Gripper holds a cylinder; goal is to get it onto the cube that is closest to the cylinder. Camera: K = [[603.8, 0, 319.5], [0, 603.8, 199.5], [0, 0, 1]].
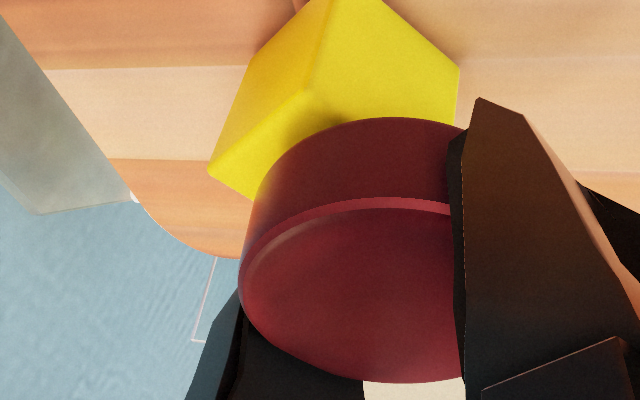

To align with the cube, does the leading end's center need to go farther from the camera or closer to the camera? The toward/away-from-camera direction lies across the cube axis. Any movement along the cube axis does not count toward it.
Farther
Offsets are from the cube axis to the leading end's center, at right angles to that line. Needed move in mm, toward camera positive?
-2.2 mm
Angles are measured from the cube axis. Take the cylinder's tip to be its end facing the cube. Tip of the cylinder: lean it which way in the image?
Right
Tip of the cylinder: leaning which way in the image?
Left
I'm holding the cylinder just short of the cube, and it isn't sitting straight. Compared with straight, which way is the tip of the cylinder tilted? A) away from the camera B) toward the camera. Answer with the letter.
A
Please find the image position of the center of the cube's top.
(319,183)
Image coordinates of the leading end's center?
(391,221)
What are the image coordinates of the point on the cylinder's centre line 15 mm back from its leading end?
(390,302)
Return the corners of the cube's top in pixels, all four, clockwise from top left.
(201,172), (303,90), (448,195), (330,250)
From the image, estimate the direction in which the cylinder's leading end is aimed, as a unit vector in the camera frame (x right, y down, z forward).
[0.10, -0.71, 0.69]
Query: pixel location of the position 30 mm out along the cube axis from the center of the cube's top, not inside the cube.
(273,358)
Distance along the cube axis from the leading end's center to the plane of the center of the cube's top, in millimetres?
5.5 mm
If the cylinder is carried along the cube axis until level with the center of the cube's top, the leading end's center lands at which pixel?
(396,192)
